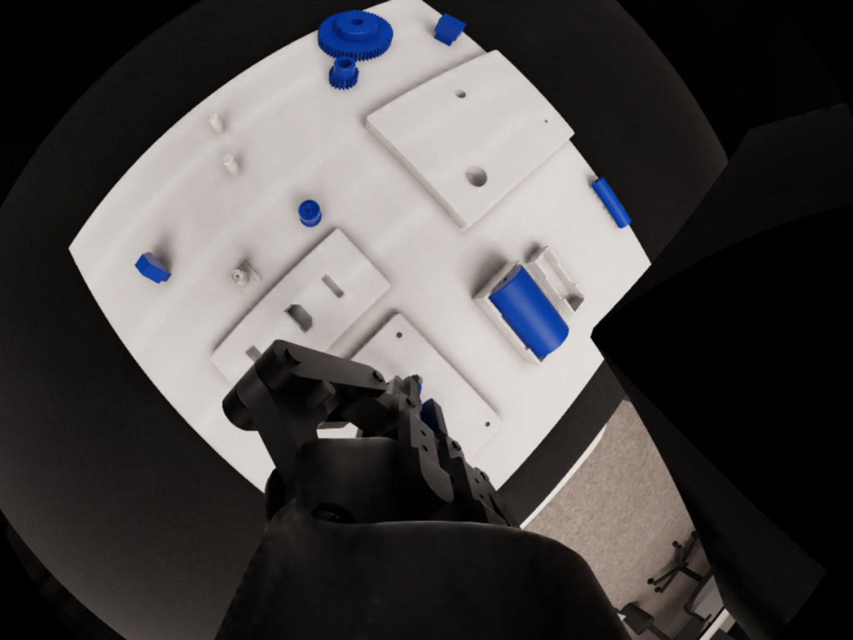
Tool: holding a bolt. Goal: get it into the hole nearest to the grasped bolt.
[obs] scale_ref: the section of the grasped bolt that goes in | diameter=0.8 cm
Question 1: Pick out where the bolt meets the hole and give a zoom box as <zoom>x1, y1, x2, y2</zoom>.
<zoom>360, 340, 460, 440</zoom>
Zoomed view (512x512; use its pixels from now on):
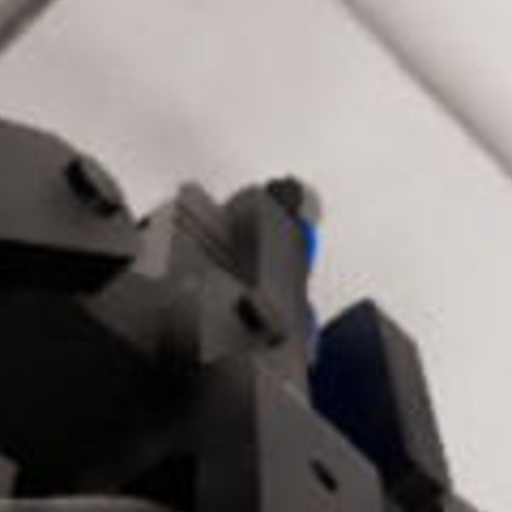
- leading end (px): (282, 239)
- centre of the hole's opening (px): (287, 211)
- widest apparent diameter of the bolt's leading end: 69 px
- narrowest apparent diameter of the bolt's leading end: 60 px
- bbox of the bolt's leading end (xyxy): [247, 208, 316, 270]
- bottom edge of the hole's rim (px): (287, 245)
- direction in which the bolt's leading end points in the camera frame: [0.08, -0.26, 0.96]
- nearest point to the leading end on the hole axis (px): (316, 235)
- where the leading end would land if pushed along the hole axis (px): (255, 215)
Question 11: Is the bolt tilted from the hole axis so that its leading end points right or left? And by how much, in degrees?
Hard to tell from this view: probably between 19 degrees left and 31 degrees right. A closer look or another angle would help.
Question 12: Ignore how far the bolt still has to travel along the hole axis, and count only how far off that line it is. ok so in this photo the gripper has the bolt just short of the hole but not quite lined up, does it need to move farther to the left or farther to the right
farther to the right
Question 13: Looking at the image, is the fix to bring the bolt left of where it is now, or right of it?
The fix is to bring it right.
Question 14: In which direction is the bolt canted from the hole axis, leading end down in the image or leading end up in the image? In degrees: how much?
Can't tell exactly from this view: somewhere between 46 degrees up and 5 degrees down. A closer look or another angle would help.
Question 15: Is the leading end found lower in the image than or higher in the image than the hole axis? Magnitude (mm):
lower, 0.3 mm
